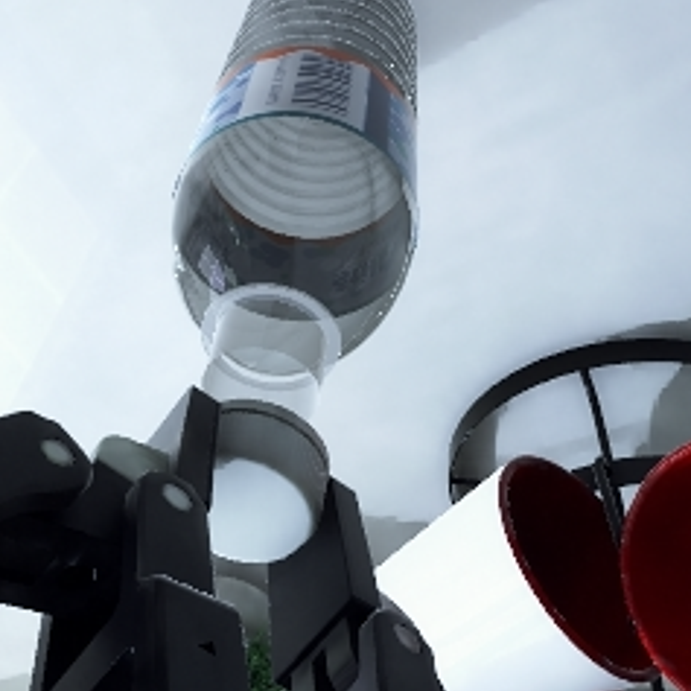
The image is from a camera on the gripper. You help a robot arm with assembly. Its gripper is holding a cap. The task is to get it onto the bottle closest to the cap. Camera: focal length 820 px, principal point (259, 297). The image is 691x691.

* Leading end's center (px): (255, 457)
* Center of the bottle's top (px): (270, 343)
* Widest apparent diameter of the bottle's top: 142 px
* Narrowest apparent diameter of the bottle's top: 102 px
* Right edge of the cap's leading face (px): (328, 475)
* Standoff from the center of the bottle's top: 29 mm
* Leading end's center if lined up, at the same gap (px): (250, 443)
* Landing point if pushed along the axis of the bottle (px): (274, 357)

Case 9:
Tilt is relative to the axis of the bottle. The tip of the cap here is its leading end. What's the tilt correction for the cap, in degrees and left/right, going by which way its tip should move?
3.7° left

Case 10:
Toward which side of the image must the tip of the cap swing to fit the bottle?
Left

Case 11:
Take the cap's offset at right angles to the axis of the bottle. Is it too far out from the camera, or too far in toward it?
Too far out from the camera, 4 mm.

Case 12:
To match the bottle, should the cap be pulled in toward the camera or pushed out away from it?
Pulled in

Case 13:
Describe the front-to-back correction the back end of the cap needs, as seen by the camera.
Leaning away from the camera

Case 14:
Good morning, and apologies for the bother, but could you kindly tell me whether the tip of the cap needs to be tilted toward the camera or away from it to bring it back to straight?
Toward

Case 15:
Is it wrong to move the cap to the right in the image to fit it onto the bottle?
Yes
